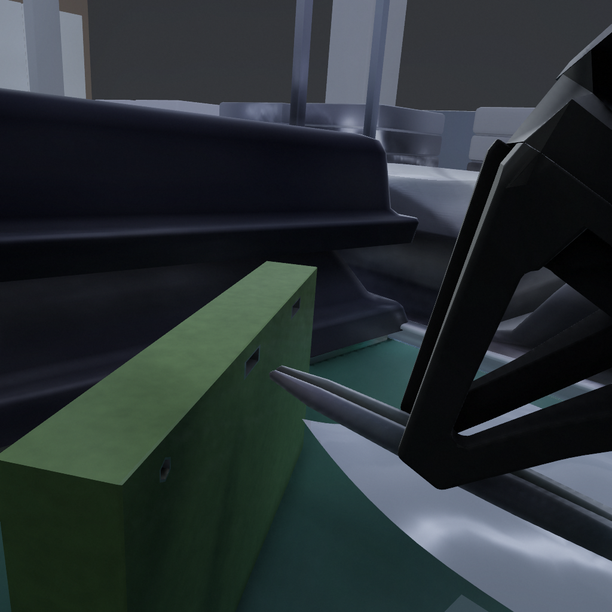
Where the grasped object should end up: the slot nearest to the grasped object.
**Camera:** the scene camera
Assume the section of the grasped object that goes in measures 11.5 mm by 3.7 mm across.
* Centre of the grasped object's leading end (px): [272, 370]
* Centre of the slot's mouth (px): [252, 361]
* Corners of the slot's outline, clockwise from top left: [258, 347], [258, 360], [245, 376], [246, 362]
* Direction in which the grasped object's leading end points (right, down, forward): [-0.90, -0.41, 0.15]
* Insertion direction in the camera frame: [-0.97, -0.13, 0.18]
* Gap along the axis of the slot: 7 mm
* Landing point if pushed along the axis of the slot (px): [248, 366]
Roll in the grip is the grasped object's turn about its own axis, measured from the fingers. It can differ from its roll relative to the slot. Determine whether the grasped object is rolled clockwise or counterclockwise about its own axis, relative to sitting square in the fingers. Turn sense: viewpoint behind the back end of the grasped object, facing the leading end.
Clockwise
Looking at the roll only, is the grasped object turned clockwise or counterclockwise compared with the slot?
Clockwise
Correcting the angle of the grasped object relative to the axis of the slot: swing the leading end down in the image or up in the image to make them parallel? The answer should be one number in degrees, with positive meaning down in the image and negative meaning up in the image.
16
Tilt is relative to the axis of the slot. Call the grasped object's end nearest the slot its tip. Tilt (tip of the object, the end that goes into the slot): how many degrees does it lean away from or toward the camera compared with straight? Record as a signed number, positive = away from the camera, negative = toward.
-3°
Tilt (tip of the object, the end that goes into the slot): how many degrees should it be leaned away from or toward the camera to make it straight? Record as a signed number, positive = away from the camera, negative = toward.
3°
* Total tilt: 17 degrees
